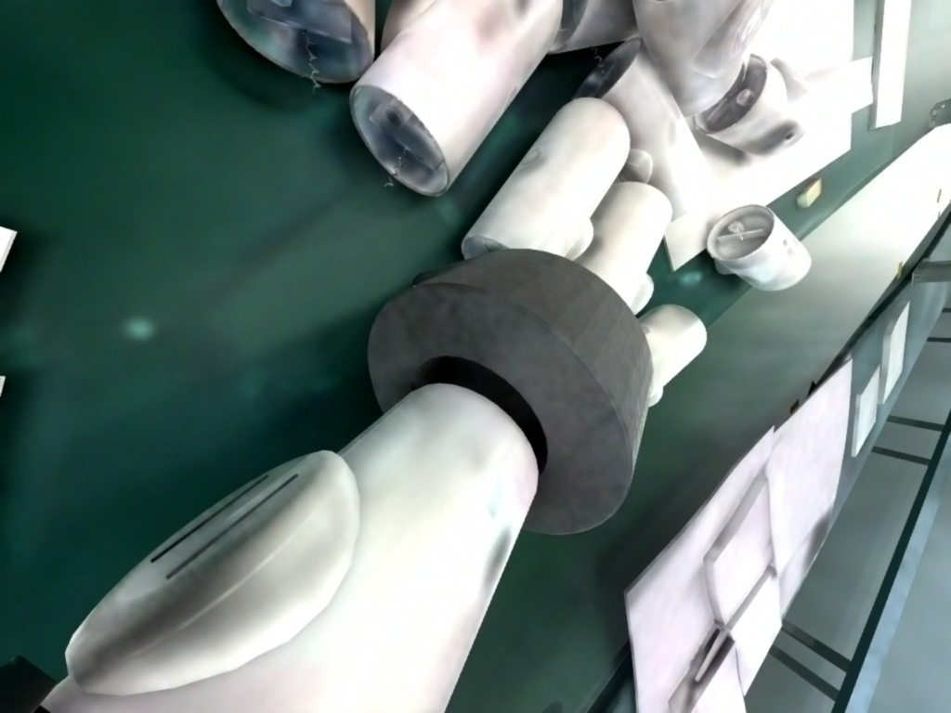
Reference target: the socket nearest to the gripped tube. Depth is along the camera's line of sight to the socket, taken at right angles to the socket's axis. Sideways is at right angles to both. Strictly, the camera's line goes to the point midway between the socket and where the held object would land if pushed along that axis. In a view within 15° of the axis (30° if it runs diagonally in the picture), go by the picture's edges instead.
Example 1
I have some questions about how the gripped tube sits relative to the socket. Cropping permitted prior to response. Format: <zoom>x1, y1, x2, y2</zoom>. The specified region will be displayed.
<zoom>150, 233, 630, 713</zoom>
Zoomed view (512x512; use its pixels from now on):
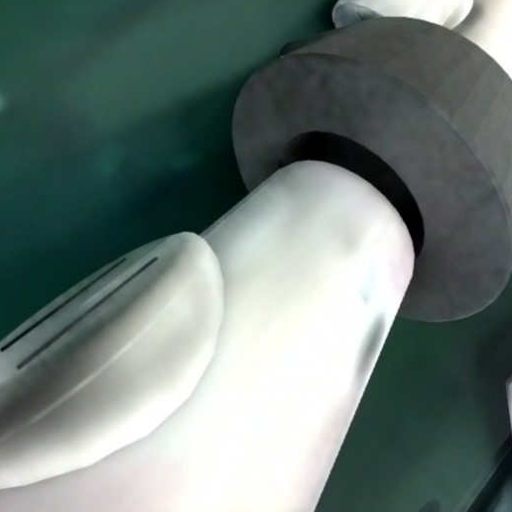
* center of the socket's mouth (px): (342,206)
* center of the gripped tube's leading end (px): (338,227)
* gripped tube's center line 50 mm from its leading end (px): (183,433)
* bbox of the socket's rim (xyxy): [278, 130, 424, 271]
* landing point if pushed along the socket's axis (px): (343,221)
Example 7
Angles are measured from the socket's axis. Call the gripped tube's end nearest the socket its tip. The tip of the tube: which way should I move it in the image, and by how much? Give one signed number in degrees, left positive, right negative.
-2°
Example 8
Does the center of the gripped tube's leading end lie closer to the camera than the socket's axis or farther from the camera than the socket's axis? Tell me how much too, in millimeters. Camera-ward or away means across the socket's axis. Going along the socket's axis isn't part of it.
farther, 5 mm
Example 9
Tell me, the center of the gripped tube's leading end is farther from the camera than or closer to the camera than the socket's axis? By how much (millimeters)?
farther, 5 mm
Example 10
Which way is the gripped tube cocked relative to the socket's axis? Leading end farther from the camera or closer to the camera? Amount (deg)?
farther, 5°
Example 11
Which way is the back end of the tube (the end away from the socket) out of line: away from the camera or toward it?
Toward it
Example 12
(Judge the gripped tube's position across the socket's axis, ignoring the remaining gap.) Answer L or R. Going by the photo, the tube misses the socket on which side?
R
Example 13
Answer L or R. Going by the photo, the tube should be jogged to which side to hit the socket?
L
